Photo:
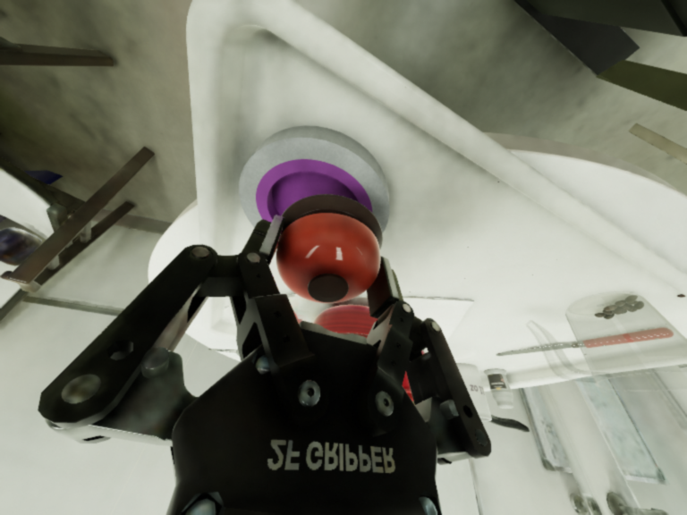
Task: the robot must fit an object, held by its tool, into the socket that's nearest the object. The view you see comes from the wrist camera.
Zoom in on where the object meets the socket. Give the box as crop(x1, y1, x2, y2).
crop(230, 140, 460, 370)
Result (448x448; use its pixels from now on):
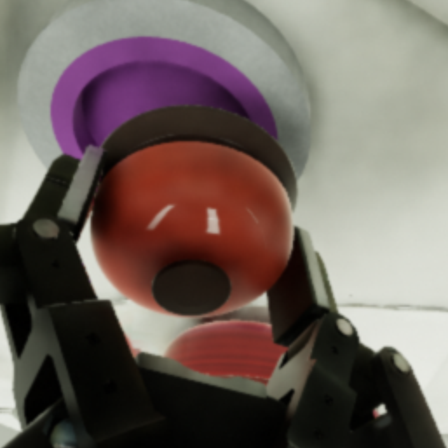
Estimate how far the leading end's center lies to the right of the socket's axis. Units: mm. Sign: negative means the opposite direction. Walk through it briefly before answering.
Leading end at (194, 194), socket at (164, 145)
Gap along the axis ≈ 28.1 mm
Pushed straight in, it lands at (203, 142)
Its miss has a component of 37.4 px to the right
Scale that way ≈ 2.52 px/mm
Offset = 37.4 / 2.52 = 14.8 mm
So: 14.8
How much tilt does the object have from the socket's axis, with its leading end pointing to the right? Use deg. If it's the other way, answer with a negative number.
-3
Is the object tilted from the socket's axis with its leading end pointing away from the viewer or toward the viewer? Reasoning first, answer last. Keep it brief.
Leading end at (194, 194)
30 mm back along its center line: (190, 257)
If it were straight, that would be at (182, 263)
The difference has a component of 7.0 px toward the viewer
At about 1.85 px/mm, that's 7.0 / 1.85 = 3.8 mm
Its rear end leans asin(3.8 / 30) = 7° that way, so its leading end points away from the viewer
So: Away
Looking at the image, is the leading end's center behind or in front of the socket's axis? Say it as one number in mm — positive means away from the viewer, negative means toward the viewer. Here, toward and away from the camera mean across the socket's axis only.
-6.0
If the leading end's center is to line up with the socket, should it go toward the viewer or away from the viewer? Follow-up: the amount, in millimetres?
Away, 6.0 mm
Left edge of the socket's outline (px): (72, 123)
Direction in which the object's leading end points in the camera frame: [0.00, -0.70, 0.72]
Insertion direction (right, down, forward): [0.09, -0.77, 0.63]
